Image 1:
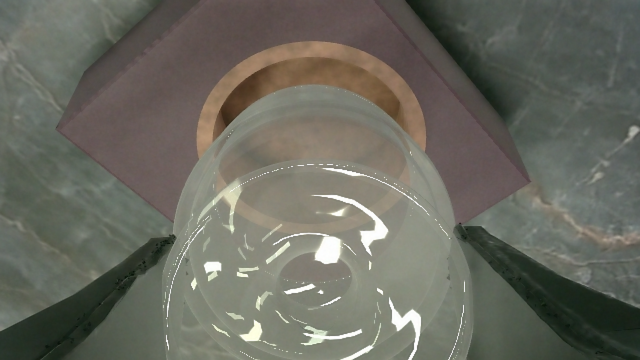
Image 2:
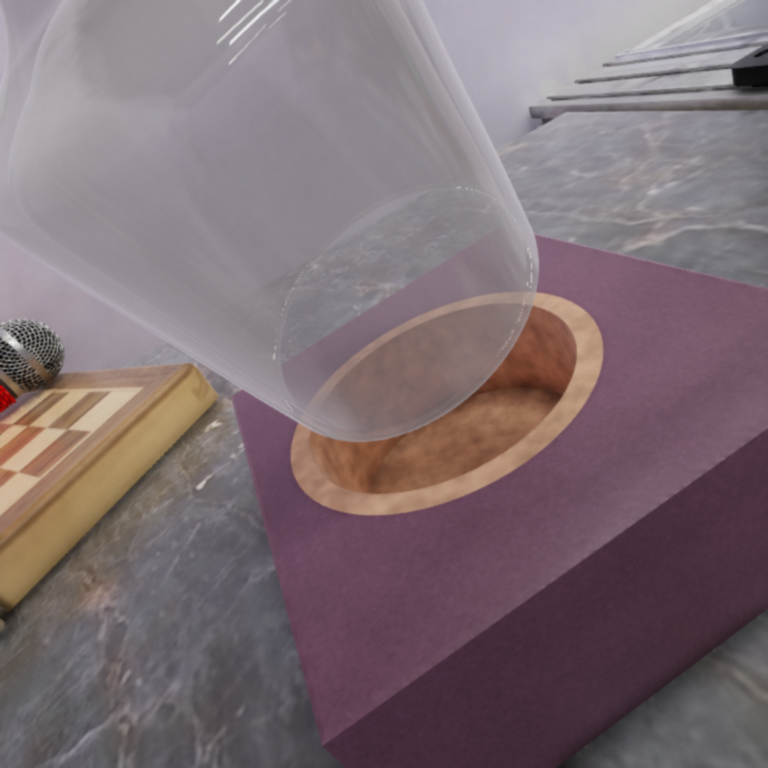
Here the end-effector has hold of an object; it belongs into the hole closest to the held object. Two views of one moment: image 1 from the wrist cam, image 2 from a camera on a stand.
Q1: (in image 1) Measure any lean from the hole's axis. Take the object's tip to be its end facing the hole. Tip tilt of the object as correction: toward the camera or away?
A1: As correction, the tip should be tilted 24° toward the camera.
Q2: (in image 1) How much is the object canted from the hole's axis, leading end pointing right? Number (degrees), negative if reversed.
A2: 0
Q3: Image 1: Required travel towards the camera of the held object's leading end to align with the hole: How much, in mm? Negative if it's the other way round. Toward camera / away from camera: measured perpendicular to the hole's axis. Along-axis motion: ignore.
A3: 1
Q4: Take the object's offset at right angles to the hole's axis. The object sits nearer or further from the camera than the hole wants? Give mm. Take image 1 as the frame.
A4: Further, 1 mm.
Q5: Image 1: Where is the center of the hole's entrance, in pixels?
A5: (311, 146)
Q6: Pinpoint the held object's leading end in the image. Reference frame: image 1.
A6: (313, 188)
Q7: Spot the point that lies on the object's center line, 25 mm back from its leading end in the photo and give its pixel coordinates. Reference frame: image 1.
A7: (314, 206)
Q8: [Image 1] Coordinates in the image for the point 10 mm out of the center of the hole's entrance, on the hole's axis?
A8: (312, 162)
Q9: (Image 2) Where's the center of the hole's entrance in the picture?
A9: (433, 384)
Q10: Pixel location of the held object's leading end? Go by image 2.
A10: (391, 302)
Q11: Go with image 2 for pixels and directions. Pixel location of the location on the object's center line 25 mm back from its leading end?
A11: (327, 232)
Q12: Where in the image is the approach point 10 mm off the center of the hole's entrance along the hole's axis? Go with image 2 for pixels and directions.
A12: (416, 353)
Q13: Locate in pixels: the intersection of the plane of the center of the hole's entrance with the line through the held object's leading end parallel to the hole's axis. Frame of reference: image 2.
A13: (433, 383)
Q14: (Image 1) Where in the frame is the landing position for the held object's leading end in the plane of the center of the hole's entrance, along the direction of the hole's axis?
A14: (312, 148)
